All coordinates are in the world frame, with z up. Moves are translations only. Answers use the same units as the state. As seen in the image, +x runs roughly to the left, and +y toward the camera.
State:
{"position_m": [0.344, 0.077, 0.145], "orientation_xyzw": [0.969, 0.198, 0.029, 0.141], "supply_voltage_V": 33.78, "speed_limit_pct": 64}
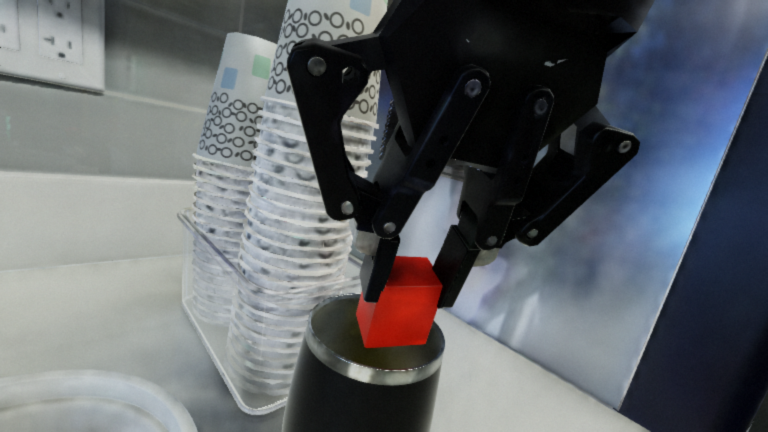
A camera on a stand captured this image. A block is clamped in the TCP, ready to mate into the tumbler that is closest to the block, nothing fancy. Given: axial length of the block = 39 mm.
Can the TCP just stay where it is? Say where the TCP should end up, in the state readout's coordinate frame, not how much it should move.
[0.344, 0.077, 0.145]

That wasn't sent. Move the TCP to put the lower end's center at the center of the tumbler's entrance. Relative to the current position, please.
[0.007, -0.009, -0.005]
